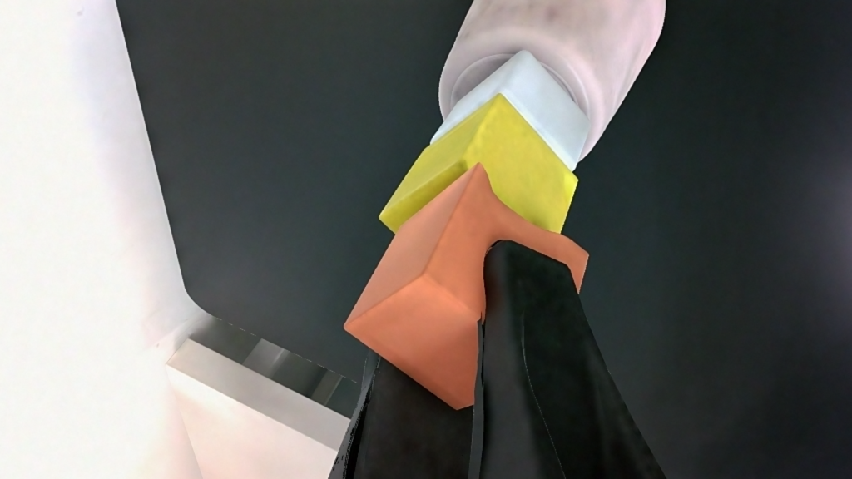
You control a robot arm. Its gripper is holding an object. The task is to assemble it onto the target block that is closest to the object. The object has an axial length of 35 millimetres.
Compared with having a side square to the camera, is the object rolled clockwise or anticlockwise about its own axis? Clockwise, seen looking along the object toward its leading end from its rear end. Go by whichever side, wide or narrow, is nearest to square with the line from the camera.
Clockwise
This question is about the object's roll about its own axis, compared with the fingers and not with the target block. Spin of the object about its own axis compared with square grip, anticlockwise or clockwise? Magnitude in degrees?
Anticlockwise, 5°
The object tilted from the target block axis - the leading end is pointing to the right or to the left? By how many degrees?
Left, 1°
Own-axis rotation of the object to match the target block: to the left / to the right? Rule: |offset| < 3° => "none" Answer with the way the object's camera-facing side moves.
Right
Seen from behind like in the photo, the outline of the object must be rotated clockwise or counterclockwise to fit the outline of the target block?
clockwise
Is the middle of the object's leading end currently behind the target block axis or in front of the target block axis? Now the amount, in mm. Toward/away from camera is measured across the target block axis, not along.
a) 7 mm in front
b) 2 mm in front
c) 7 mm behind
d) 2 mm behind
a
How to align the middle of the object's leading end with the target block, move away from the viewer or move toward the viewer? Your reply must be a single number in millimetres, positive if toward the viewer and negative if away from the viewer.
-7
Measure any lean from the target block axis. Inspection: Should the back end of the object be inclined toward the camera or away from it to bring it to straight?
The back end should be inclined 2° toward the camera.
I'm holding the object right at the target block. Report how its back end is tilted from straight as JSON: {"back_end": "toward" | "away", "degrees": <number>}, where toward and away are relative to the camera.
{"back_end": "away", "degrees": 2}
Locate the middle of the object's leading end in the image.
(490,238)
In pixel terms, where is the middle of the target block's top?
(460,238)
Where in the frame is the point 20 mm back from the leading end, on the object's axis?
(464,298)
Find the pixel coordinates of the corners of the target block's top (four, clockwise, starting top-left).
(375,218), (458,162), (554,260), (462,299)
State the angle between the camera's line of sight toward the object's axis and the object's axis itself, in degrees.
48°
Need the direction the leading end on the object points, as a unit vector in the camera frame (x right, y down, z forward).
[0.36, -0.69, 0.63]
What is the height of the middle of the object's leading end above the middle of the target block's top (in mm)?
2 mm
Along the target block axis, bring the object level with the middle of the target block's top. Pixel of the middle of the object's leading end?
(492,233)
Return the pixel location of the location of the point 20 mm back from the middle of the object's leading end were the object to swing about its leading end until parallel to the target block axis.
(463,295)
